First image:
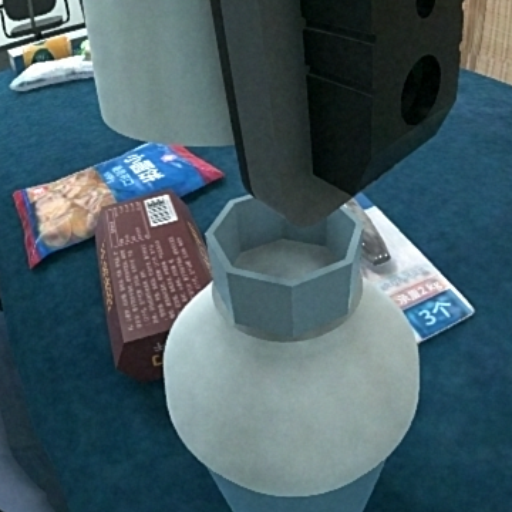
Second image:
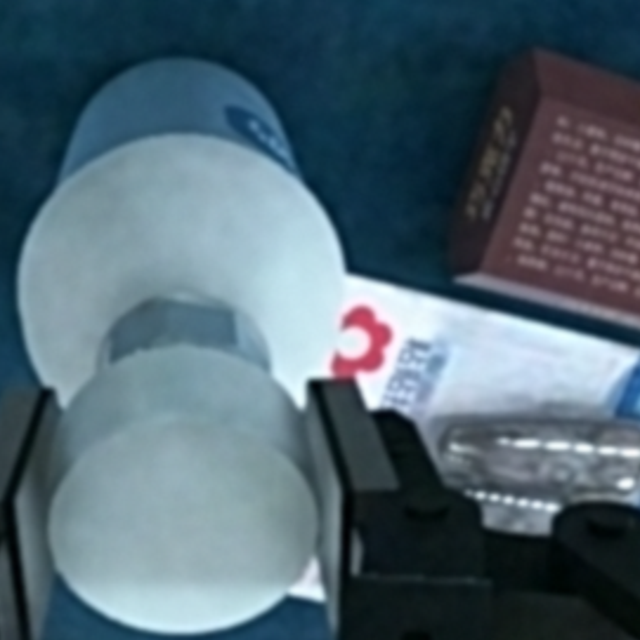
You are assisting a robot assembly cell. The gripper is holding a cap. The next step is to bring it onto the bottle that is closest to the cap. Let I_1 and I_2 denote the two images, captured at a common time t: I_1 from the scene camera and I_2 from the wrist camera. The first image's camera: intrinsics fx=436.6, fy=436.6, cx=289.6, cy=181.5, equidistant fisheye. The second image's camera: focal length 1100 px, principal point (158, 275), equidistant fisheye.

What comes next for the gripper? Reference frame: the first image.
Shift the cap 7.9 mm right and 6.2 mm to the far side. Then guide it straight on.
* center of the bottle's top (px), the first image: (285, 228)
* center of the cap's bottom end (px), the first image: (227, 90)
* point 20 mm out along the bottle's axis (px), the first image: (282, 133)
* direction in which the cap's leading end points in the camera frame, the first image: [0.00, 0.86, 0.52]
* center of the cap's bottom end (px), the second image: (181, 459)
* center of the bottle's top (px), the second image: (183, 413)
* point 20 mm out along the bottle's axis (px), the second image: (185, 478)
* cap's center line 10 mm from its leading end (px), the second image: (182, 501)
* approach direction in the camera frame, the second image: [0.01, -0.38, 0.92]
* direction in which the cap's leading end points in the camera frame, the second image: [0.00, -0.41, 0.91]
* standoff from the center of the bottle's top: 30.4 mm
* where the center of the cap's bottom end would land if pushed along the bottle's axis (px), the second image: (180, 360)
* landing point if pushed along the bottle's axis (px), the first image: (244, 253)
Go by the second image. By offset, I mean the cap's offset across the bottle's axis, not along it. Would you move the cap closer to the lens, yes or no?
No
